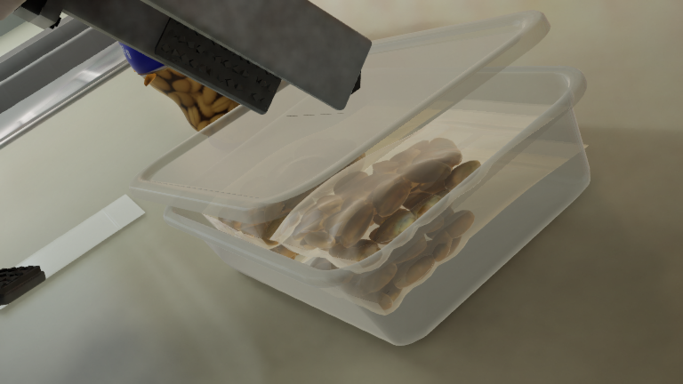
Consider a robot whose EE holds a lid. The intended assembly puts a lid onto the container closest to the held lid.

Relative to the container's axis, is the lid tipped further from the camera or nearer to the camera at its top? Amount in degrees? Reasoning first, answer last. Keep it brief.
Bottom at [312, 118]
10 mm back along its center line: [299, 95]
If it were straight, that would be at [299, 95]
The difference has a component of 0.6 px further from the camera
At about 0.72 px/mm, that's 0.6 / 0.72 = 0.8 mm
Its top leans asin(0.8 / 10) = 5° that way, so its bottom points nearer to the camera
Answer: 5° further
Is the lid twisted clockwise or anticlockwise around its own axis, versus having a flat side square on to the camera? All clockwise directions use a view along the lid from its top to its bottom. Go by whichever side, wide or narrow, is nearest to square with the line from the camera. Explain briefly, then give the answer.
Across its bottom, its midline runs from [180, 208] to [429, 39]
Square to the camera, that would run from [172, 197] to [454, 39]
So it's rolled about 23° anticlockwise
Answer: anticlockwise
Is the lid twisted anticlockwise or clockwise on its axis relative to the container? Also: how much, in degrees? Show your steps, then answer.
Across its bottom, its midline runs from [180, 208] to [429, 39]
Matched to the container, that would run from [180, 208] to [428, 39]
So it's rolled about 0°
Answer: 0°
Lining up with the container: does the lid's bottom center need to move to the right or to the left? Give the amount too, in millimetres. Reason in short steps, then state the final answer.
Bottom at [312, 118], container at [343, 149]
Gap along the axis ≈ 15.7 mm
Pushed straight on, it lands at [332, 153]
Its miss has a component of 11.5 px to the left
Scale that way ≈ 2.67 px/mm
Offset = 11.5 / 2.67 = 4.3 mm
Answer: 4.3 mm right
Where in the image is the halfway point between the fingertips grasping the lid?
[311, 80]
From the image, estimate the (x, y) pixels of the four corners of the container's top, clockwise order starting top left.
[147, 212], [345, 66], [614, 62], [340, 295]
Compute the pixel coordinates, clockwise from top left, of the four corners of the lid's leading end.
[120, 194], [330, 57], [581, 12], [280, 231]
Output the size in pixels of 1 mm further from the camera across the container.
0.9
